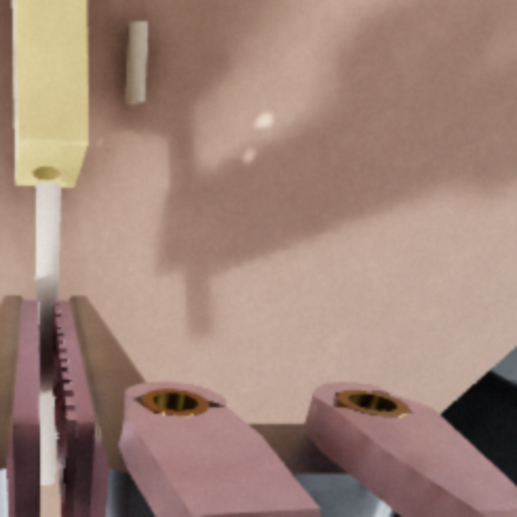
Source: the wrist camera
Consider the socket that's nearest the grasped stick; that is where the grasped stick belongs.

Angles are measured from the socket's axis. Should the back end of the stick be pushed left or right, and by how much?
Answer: Right, 1.7°

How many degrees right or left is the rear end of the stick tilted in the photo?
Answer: 1.7° left.

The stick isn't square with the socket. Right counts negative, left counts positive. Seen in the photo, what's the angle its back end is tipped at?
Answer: 1.7°

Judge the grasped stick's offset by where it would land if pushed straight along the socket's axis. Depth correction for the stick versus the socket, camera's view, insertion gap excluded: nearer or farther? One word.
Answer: farther

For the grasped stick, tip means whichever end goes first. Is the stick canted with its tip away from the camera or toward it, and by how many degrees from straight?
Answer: Tip toward the camera, 13.2°

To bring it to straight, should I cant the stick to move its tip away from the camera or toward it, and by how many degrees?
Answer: Tip away from the camera, 13.2°
